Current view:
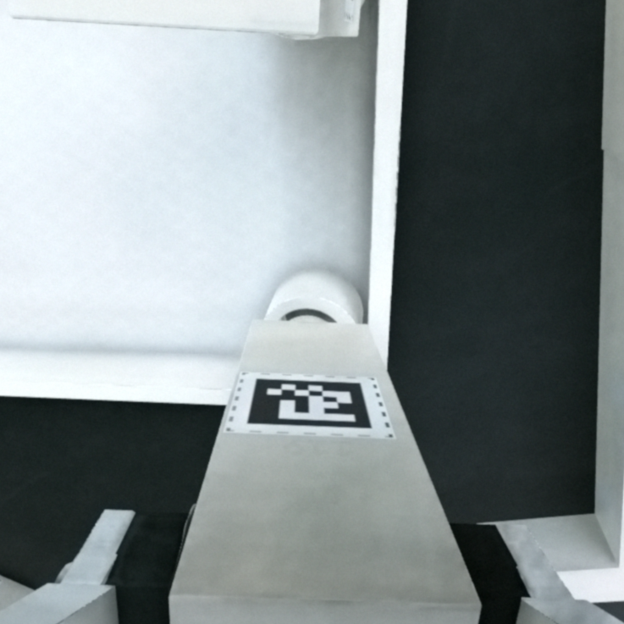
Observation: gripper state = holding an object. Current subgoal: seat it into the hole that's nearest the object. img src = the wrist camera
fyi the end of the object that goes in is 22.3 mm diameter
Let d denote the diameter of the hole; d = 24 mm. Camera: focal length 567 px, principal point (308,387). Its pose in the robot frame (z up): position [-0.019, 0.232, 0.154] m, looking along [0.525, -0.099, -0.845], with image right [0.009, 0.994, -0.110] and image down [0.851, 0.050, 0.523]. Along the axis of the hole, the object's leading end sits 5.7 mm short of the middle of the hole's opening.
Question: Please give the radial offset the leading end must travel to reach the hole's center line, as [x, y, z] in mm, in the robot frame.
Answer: [2.0, -0.3, 0.0]
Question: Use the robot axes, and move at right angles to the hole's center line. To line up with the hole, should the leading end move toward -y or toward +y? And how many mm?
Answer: -y, 0.3 mm
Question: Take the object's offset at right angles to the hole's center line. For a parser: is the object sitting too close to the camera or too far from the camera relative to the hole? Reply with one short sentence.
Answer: It is too close to the camera.
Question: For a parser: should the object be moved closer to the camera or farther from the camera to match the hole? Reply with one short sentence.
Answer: It should be moved farther from the camera.
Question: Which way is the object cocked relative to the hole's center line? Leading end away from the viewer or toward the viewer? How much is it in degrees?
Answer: away, 11°
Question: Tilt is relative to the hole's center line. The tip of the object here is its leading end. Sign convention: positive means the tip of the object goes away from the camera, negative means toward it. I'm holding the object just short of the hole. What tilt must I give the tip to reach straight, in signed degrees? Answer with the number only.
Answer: -11
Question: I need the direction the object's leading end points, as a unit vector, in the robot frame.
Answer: [0.17, -0.12, -0.98]
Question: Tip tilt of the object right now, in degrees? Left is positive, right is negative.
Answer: +5°
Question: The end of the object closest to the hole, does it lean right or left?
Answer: It leans left.
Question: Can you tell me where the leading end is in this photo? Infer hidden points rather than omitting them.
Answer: (306,346)
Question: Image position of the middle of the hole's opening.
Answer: (308,343)
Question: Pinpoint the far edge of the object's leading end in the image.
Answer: (300,376)
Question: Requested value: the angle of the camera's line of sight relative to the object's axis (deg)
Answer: 18°
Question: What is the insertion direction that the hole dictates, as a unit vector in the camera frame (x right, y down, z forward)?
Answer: [0.11, -0.52, 0.85]
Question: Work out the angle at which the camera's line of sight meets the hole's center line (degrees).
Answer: 28°
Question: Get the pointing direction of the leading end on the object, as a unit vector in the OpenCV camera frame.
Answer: [-0.01, -0.37, 0.93]
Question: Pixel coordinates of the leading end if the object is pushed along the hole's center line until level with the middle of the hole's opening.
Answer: (308,338)
